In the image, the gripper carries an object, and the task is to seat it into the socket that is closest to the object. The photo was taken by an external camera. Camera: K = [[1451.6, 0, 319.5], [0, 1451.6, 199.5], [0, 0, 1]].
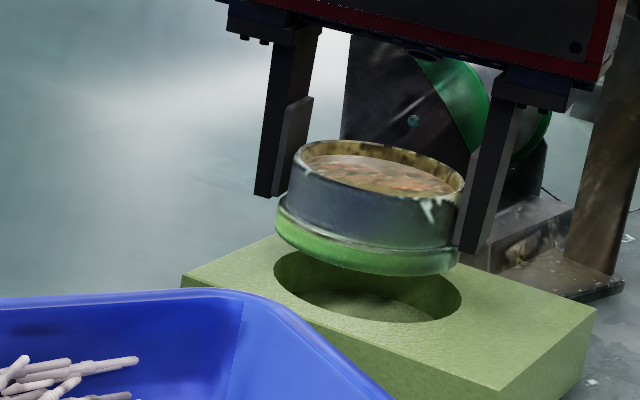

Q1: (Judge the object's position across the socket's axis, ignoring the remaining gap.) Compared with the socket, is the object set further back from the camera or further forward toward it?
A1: Further back
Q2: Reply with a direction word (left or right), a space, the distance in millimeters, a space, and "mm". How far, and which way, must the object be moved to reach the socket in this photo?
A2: right 3.4 mm
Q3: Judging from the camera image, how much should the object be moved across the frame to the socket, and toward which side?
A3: 3.4 mm toward the right
